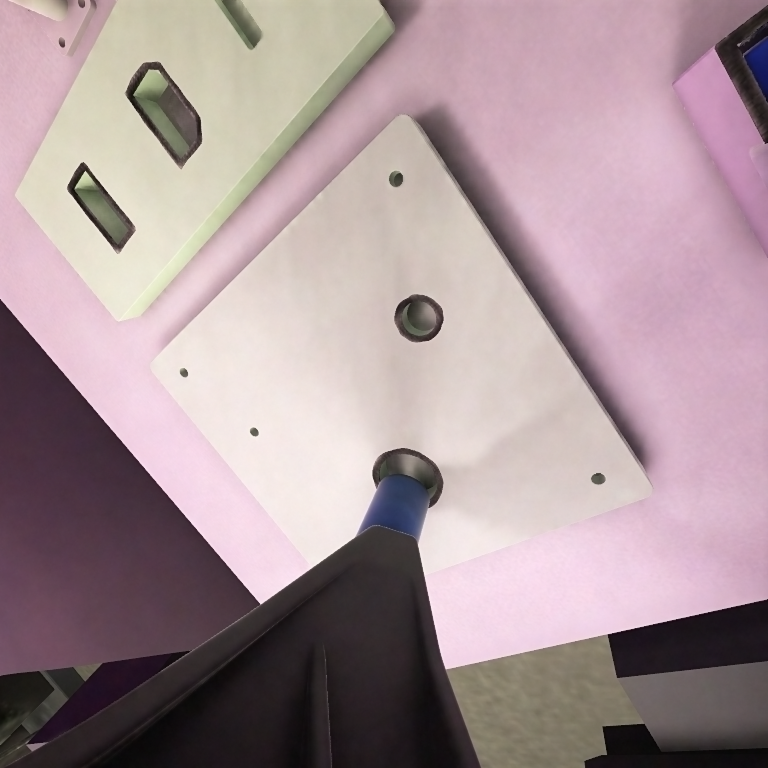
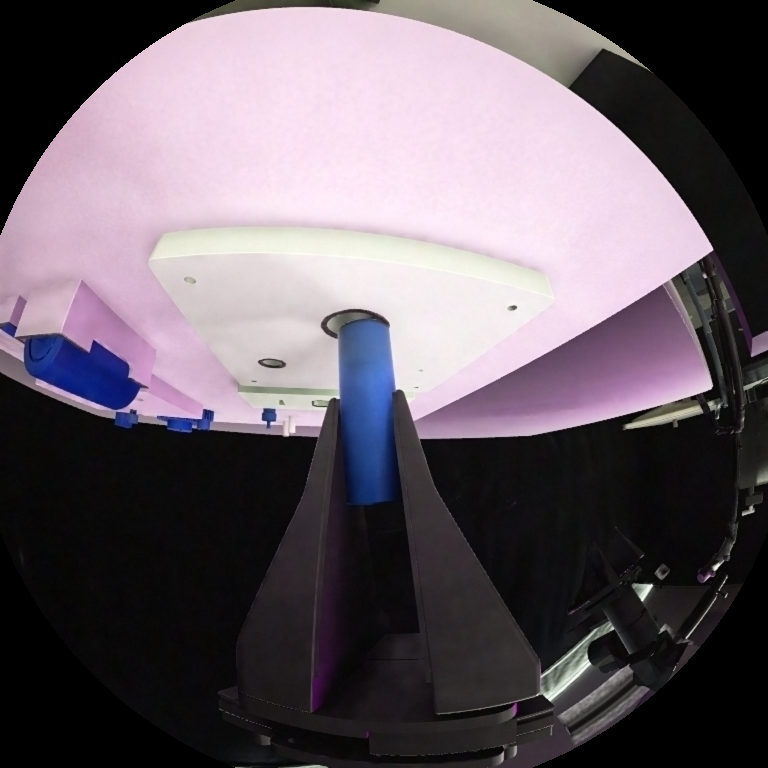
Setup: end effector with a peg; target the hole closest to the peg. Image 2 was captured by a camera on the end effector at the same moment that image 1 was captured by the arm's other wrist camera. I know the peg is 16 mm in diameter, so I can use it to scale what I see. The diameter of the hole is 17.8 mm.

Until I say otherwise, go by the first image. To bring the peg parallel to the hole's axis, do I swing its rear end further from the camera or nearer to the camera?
Nearer

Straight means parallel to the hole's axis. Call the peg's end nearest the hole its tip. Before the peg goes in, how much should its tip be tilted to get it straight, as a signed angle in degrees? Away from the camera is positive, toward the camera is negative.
+5°

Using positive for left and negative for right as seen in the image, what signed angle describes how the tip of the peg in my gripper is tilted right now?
2°

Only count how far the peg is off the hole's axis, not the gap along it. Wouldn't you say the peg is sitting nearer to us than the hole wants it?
No

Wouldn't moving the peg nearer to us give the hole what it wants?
Yes
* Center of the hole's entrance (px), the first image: (407, 480)
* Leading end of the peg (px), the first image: (403, 494)
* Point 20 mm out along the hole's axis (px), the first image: (389, 524)
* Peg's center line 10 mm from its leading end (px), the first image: (395, 518)
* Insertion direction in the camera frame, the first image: [0.29, -0.35, 0.89]
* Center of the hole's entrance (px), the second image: (355, 326)
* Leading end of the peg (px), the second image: (363, 331)
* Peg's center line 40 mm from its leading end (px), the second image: (373, 464)
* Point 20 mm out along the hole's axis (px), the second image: (354, 387)
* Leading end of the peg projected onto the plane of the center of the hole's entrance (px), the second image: (363, 324)
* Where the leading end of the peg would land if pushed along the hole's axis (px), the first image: (405, 489)
